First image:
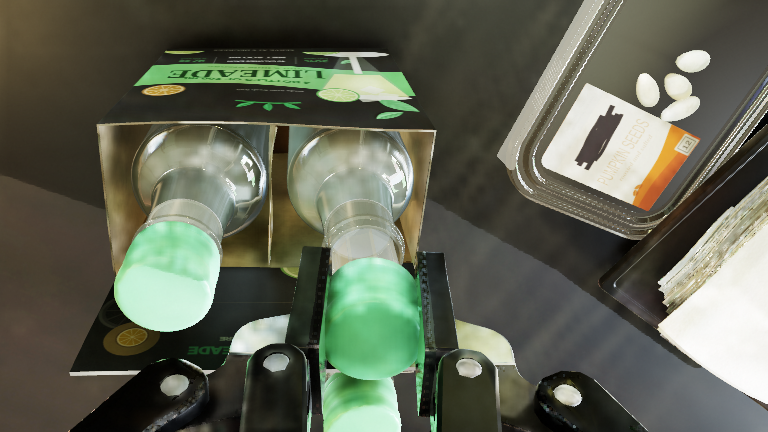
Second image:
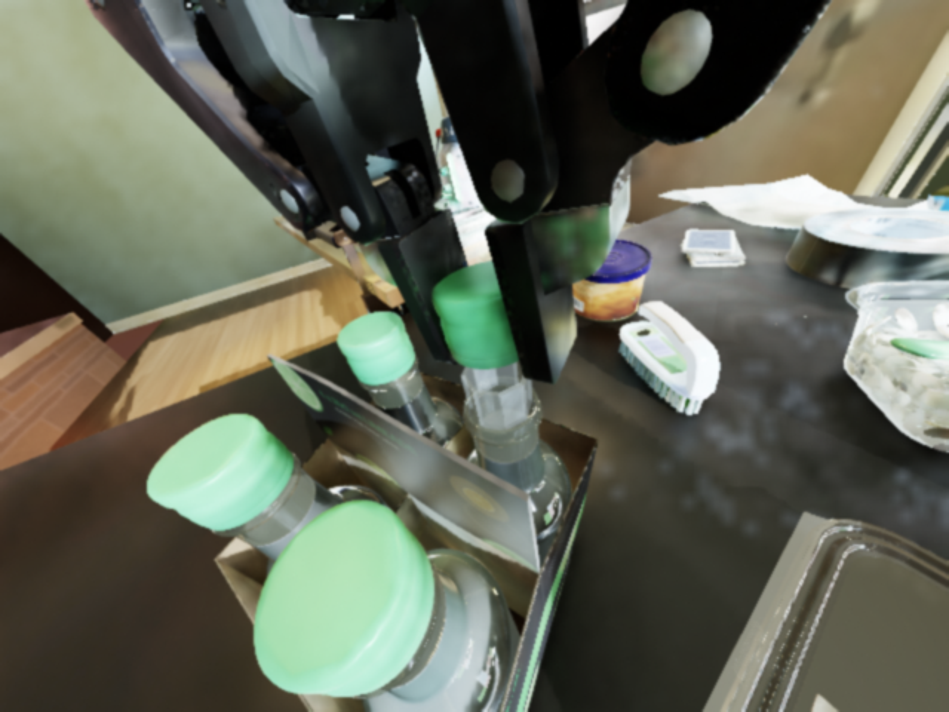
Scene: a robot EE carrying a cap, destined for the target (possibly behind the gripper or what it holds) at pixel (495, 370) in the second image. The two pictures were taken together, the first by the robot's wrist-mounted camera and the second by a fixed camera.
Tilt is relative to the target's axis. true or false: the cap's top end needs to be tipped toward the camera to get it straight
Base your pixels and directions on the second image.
true
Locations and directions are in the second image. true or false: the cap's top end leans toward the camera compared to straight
false
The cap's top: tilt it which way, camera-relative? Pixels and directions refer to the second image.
Toward the camera.
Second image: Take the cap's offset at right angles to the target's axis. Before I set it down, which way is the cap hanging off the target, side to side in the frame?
Right
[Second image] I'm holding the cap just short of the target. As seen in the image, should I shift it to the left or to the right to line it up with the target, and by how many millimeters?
To the left, 1.3 mm
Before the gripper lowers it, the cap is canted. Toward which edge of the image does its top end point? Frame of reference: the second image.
Left
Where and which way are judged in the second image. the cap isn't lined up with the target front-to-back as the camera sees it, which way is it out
back, away from the camera
